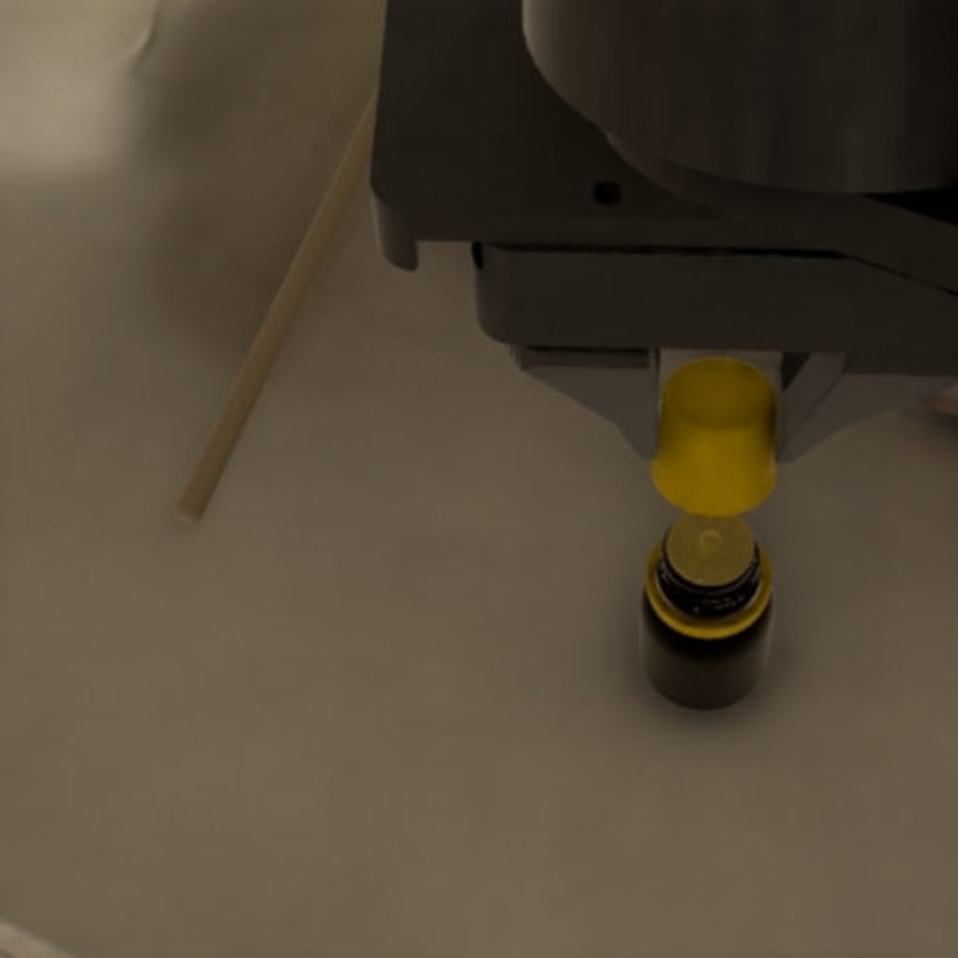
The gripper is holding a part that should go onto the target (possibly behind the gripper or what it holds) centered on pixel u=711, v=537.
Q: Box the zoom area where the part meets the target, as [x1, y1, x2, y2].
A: [580, 330, 820, 570]
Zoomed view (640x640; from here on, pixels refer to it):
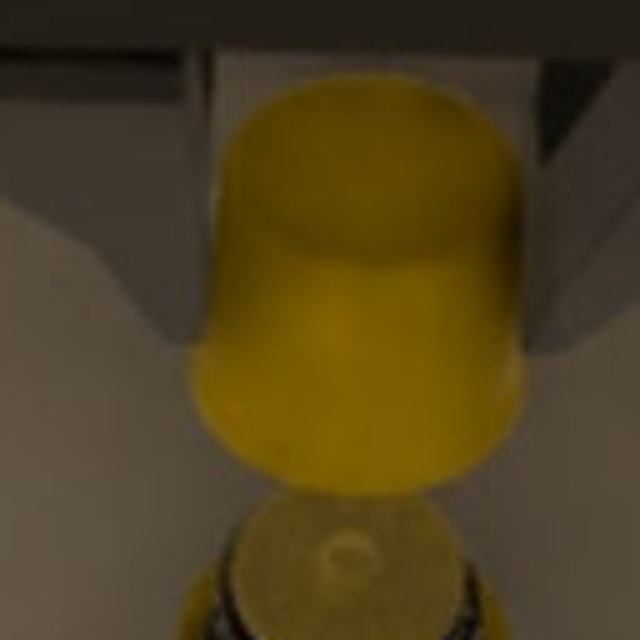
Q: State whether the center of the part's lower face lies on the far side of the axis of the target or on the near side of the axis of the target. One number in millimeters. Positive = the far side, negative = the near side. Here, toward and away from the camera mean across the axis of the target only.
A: 7.4
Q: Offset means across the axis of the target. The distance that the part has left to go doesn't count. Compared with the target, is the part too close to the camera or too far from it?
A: Too far
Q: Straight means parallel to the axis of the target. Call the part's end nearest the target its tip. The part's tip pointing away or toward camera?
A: toward
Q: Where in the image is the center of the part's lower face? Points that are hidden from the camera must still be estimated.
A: (357, 376)
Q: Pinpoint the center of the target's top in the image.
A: (350, 550)
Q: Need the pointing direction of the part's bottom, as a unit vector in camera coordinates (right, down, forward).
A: [0.02, 0.69, 0.72]
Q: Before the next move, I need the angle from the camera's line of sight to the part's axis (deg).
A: 44.3°
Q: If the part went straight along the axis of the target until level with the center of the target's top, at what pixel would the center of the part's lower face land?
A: (352, 454)
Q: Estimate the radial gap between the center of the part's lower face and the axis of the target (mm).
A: 7.4 mm
